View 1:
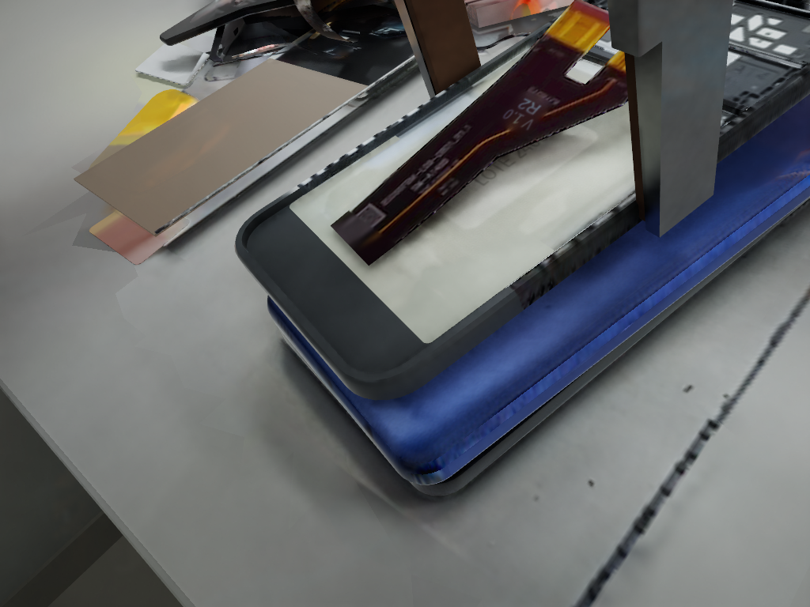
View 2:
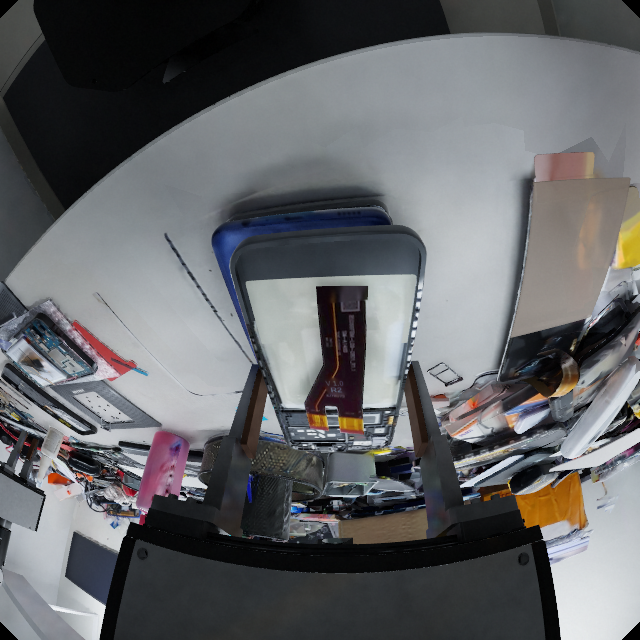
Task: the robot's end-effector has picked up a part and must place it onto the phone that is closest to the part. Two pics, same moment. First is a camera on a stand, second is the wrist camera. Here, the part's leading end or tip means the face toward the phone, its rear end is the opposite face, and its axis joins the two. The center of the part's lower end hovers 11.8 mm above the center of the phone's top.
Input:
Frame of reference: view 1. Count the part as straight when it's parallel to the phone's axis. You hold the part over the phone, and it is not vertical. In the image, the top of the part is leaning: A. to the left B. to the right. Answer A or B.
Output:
A
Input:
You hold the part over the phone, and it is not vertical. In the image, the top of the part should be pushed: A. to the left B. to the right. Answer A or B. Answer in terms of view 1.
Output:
B
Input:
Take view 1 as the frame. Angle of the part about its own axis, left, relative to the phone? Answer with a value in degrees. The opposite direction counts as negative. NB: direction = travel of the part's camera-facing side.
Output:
1.6
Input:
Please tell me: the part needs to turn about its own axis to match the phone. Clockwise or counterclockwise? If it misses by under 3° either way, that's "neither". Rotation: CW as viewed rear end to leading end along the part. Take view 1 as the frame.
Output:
neither
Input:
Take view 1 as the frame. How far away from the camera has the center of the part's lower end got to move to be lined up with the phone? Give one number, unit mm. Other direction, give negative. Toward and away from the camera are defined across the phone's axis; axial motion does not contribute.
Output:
-7.5
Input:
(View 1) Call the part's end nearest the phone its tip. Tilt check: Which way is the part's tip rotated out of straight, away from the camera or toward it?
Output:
The tip is rotated 3.4° away from the camera.
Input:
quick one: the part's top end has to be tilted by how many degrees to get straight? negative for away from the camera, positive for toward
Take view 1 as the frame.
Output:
-3.4°
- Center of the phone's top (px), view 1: [576, 195]
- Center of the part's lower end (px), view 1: [551, 143]
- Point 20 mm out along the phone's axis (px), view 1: [572, 129]
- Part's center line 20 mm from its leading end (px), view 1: [542, 75]
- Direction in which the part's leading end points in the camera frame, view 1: [0.28, 0.63, 0.72]
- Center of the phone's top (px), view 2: [318, 356]
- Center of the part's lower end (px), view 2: [335, 374]
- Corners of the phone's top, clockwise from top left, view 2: [205, 234], [392, 215], [378, 418], [282, 421]
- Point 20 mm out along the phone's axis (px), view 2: [317, 386]
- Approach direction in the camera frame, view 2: [0.02, -0.70, 0.71]
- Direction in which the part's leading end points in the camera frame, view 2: [0.05, -0.65, 0.76]
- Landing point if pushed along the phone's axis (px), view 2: [334, 356]
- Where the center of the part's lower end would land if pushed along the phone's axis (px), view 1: [554, 180]
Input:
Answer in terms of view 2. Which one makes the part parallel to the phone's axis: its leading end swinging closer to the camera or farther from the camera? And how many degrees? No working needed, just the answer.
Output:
Closer, 4.2°
